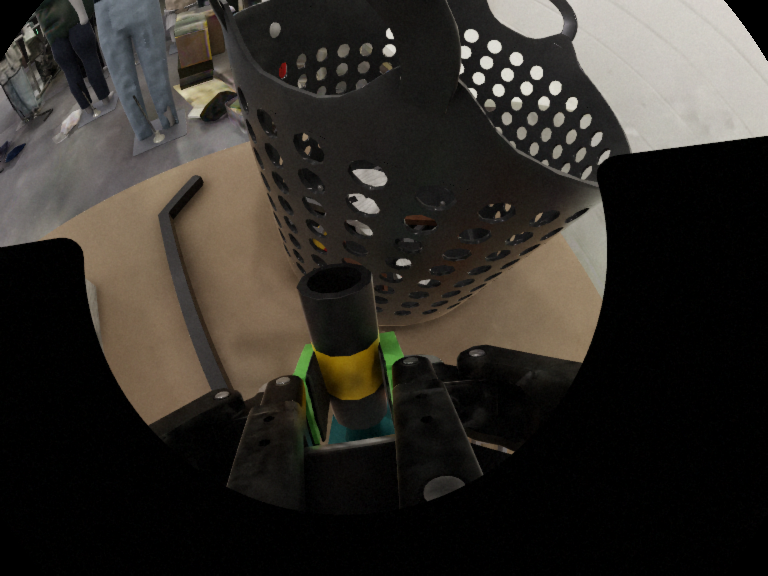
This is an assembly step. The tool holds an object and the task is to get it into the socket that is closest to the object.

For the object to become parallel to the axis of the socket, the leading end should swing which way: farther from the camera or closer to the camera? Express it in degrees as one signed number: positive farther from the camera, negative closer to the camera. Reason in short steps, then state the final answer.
If it were straight, the object would be seen about 39° from end-on
It's seen about 39° from end-on
Its tail end leans 39 - 39 = 0°
So: 0
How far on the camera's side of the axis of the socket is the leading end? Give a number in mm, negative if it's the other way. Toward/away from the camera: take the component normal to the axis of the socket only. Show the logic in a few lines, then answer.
Leading end at [360, 407], socket at [371, 433]
Gap along the axis ≈ 19.3 mm
Pushed straight in, it lands at [364, 430]
Its miss has a component of 4.5 px farther from the camera
Scale that way ≈ 1.52 px/mm
Offset = 4.5 / 1.52 = 3.0 mm
So: -3.0
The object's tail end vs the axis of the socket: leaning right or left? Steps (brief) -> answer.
Leading end at [360, 407]
50 mm back along its center line: [342, 325]
If it were straight, that would be at [346, 324]
The difference has a component of 3.5 px left
At about 2.63 px/mm, that's 3.5 / 2.63 = 1.3 mm
Its tail end leans asin(1.3 / 50) = 1° that way, so its leading end points right
So: Left
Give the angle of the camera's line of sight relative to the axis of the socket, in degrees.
34 degrees
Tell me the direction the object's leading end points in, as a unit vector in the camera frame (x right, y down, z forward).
[0.08, 0.87, 0.49]
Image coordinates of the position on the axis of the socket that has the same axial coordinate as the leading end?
[367, 411]
